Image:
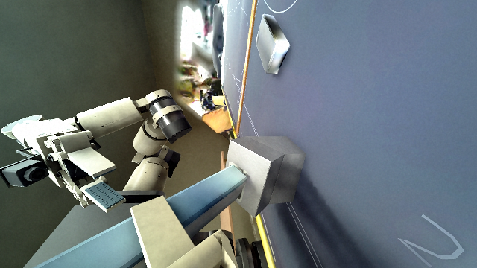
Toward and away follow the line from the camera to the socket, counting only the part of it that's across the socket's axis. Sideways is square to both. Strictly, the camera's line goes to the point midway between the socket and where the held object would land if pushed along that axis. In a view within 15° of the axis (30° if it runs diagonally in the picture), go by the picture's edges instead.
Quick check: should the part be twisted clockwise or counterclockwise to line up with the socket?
counterclockwise

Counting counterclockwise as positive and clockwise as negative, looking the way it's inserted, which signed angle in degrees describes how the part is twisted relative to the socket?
-13°

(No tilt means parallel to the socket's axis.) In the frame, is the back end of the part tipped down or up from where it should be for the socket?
down

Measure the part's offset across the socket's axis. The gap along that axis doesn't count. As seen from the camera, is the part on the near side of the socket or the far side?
near

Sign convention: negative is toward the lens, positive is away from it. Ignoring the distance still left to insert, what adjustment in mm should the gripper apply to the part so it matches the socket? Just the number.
6.1

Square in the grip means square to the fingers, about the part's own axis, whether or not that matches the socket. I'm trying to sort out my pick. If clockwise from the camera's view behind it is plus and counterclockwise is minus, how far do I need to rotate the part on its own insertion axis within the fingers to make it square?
-12°

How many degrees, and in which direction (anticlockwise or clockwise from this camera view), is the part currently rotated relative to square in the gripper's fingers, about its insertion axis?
12°, clockwise

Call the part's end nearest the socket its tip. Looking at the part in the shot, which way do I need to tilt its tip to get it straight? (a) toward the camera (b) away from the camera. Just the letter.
a
